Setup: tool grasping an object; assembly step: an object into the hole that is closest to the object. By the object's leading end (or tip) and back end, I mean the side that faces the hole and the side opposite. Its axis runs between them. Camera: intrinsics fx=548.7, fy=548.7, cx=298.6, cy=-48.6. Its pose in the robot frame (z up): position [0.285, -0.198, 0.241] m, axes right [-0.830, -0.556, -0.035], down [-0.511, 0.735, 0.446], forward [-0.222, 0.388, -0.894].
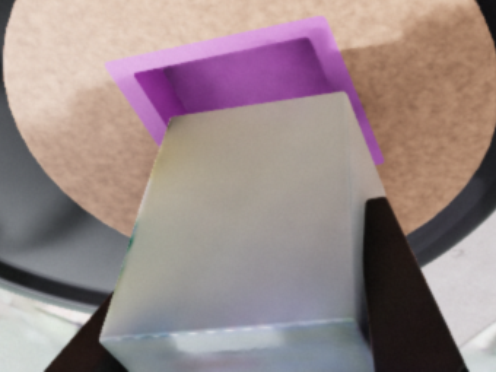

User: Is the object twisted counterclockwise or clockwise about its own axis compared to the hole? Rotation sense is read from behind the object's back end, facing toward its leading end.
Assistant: clockwise

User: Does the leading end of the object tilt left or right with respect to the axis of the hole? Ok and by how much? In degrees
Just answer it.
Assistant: 0°

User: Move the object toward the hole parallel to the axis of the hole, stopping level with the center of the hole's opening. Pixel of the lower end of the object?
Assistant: (284, 117)

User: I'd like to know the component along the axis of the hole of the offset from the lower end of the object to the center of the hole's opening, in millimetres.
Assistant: 11.6

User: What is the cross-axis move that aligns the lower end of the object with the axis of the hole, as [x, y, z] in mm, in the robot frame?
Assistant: [7.2, 4.1, 0.0]

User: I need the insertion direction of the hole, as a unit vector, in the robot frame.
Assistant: [0.00, 0.00, -1.00]

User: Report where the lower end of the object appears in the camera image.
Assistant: (281, 156)

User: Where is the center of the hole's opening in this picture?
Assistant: (249, 115)

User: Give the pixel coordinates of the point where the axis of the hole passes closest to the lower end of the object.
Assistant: (243, 153)

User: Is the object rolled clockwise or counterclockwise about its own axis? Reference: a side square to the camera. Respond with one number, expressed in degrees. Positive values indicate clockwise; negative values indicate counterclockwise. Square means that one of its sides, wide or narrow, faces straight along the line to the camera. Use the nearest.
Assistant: -21

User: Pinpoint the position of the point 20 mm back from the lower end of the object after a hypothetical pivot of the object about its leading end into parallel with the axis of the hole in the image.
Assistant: (275, 240)

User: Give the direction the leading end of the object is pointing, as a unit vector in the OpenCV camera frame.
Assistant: [0.05, -0.50, 0.87]

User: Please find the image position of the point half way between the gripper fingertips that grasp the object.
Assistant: (285, 224)

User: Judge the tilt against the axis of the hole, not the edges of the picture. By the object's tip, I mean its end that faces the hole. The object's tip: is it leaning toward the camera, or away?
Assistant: toward

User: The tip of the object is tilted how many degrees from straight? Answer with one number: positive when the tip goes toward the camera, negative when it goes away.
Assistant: +4°

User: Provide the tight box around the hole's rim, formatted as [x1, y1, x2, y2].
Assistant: [133, 28, 359, 187]

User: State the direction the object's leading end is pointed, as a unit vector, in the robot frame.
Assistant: [0.02, -0.06, -1.00]

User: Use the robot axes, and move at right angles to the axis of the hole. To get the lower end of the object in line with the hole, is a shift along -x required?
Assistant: no

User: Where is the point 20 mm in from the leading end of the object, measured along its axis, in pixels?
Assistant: (273, 244)

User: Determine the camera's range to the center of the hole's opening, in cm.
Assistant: 13.6 cm
